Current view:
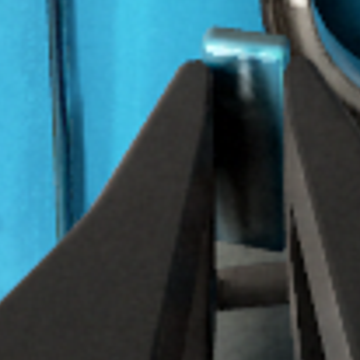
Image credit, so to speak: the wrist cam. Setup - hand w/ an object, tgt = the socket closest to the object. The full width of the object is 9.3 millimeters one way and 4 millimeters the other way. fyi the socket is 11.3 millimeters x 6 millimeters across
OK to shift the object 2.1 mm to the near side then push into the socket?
Not yet. Tilt the object's tail end 5° left and 4° to the far side, pivoting on its leading end. Turn it 17° counterclockwise, as seen from its tail end. Then make that move, and guide it straight in.
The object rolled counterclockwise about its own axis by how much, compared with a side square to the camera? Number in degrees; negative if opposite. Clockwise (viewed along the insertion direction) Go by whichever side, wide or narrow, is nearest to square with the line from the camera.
-16
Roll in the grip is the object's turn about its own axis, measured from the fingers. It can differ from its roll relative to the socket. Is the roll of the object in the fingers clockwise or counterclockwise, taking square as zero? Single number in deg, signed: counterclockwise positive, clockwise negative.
-15
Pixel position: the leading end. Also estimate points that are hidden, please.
x=250, y=237
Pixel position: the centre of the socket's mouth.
x=257, y=285
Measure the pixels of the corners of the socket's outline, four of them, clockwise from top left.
x=210, y=270, x=303, y=259, x=307, y=300, x=210, y=312
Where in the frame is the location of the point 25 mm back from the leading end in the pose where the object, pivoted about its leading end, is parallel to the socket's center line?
x=223, y=62
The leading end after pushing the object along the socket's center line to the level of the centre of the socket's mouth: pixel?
x=256, y=271
